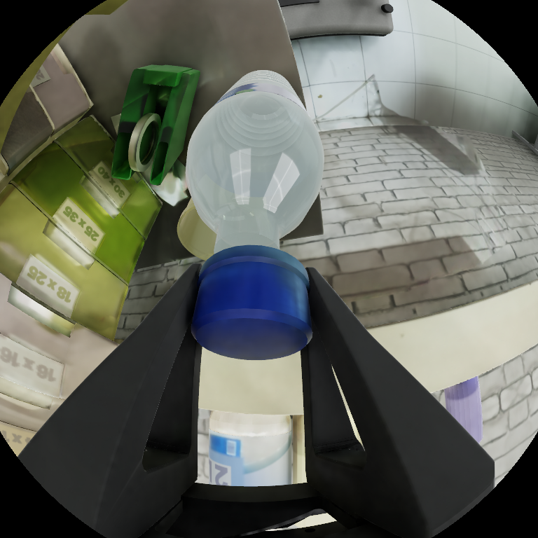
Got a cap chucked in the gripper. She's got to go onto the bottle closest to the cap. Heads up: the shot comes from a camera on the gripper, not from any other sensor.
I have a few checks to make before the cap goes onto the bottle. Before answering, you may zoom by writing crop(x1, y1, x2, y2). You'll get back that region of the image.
crop(140, 150, 370, 380)
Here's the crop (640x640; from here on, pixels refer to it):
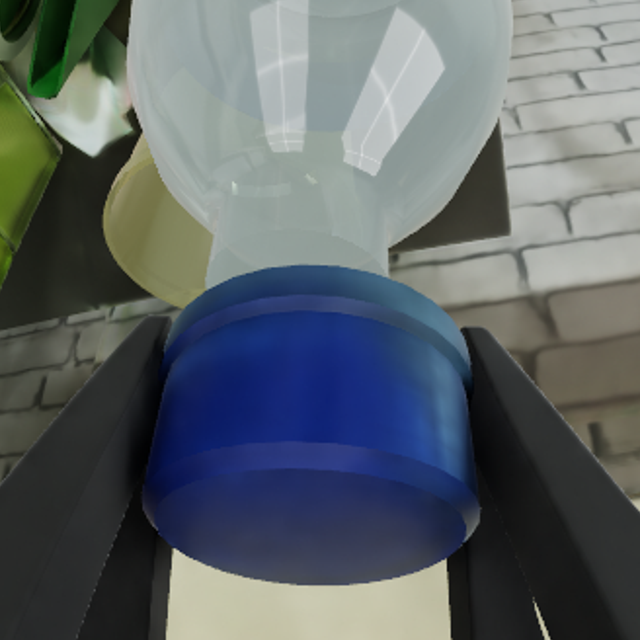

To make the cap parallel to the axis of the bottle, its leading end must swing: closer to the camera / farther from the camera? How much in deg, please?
Closer, 8°

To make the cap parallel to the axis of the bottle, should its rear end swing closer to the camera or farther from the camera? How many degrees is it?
Farther, 8°

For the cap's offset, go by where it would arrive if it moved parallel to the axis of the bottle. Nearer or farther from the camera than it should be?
nearer

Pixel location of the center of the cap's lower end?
(316, 378)

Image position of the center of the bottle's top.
(297, 292)

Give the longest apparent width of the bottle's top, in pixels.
185 px

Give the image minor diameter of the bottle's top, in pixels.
111 px

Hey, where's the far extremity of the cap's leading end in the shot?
(310, 453)

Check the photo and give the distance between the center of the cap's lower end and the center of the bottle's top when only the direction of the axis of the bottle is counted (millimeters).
17 mm

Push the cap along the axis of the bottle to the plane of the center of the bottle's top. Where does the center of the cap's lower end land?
(321, 262)

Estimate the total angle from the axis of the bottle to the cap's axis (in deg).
8°
